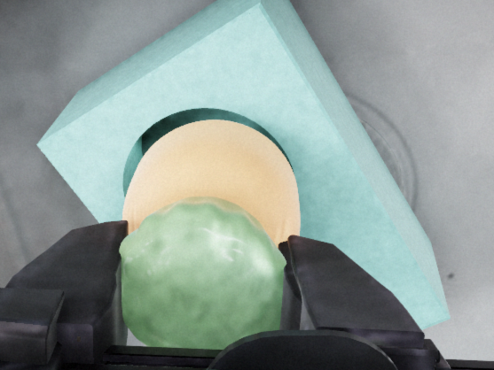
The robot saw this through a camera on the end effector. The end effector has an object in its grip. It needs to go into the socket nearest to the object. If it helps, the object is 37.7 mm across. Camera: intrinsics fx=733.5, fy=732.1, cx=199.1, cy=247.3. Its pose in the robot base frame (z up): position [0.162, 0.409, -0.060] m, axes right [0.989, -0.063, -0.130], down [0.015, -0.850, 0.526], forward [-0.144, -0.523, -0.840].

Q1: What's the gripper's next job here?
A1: Tilt the object's rear end 3° to the far side, pivoting on its leading end. Shift the object 0.0017 m left and 0.0012 m to the far side. Then push it straight in.
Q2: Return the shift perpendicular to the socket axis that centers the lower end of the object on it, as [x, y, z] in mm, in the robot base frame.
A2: [-2.0, -0.7, 0.0]
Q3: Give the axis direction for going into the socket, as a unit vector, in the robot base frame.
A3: [0.00, 0.00, -1.00]
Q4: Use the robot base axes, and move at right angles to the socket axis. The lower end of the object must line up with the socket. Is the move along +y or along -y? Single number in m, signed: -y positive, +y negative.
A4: +0.0007
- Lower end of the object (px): [215, 198]
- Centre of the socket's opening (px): [209, 191]
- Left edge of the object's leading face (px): [133, 179]
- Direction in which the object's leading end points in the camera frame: [0.09, -0.48, 0.87]
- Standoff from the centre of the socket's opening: 0.0048 m
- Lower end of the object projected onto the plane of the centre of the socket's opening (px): [217, 188]
